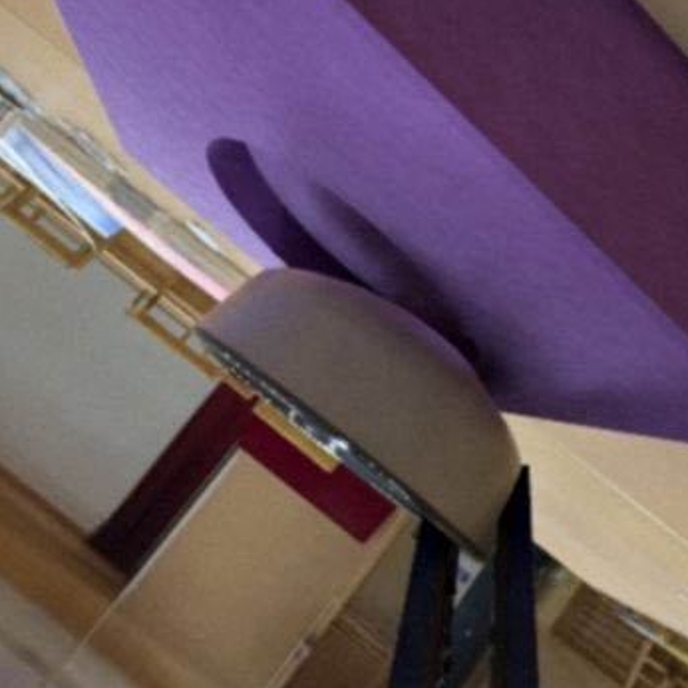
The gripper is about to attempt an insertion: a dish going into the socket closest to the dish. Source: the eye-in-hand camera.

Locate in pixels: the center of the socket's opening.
(340, 271)
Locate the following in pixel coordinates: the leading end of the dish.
(412, 343)
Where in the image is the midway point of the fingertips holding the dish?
(480, 496)
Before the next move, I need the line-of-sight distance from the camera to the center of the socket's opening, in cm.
15.3 cm
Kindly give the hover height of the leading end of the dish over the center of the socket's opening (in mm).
1.6
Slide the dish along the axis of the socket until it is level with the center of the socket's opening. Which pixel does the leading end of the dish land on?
(415, 338)
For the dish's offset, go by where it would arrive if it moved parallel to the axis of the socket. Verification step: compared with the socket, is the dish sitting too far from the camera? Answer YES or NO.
YES
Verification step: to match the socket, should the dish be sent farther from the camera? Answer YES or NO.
NO
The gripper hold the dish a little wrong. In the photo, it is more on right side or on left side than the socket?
Right side
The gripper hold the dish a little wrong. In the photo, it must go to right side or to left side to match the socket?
Left side
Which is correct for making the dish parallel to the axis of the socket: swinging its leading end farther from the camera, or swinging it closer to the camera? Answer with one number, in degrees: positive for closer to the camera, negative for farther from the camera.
1
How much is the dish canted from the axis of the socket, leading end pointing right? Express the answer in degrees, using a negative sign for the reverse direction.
0
